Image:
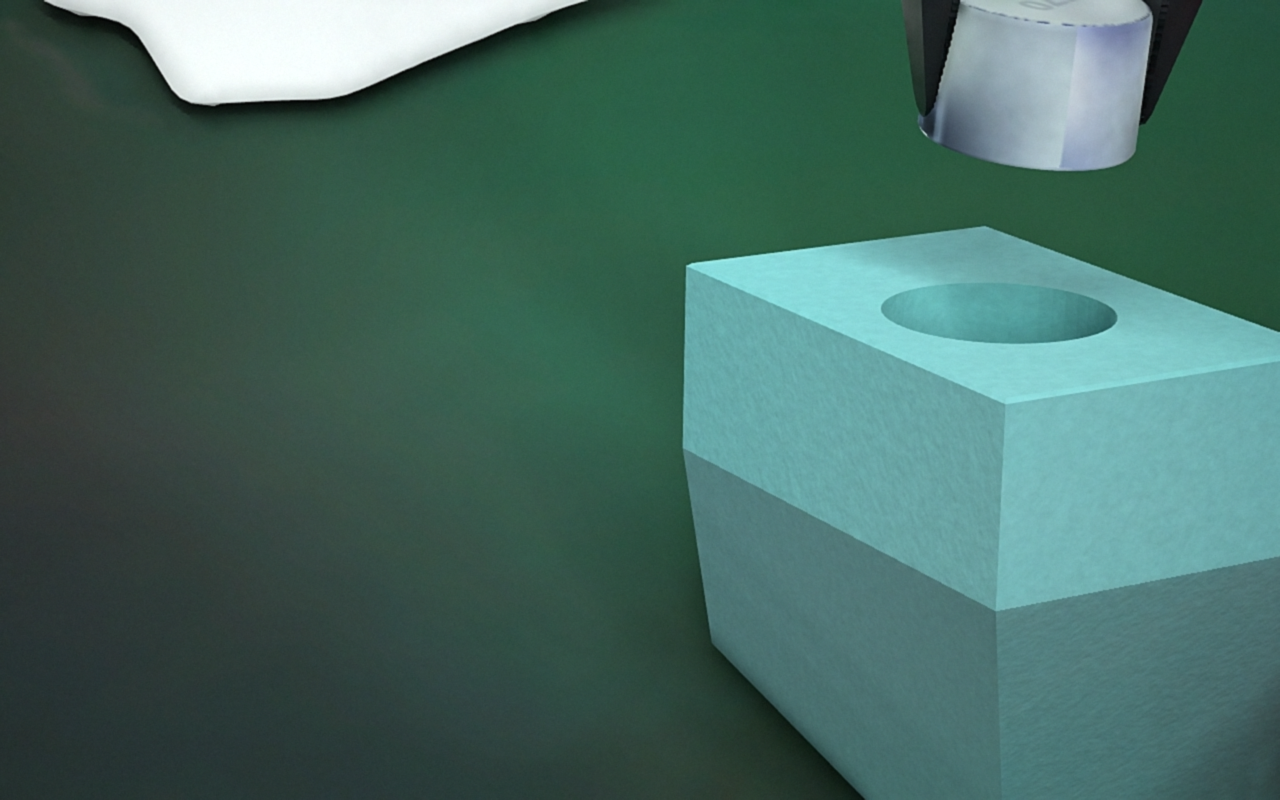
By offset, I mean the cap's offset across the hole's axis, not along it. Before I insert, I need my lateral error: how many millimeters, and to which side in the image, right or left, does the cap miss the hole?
2.7 mm, right

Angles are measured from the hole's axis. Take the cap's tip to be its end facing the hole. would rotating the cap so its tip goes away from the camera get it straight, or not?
no

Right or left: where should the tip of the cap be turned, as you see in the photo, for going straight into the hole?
right

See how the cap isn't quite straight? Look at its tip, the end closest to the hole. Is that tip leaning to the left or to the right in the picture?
Left

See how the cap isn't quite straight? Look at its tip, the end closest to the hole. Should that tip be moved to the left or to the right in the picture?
Right

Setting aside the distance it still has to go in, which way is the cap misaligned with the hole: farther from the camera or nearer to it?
Farther
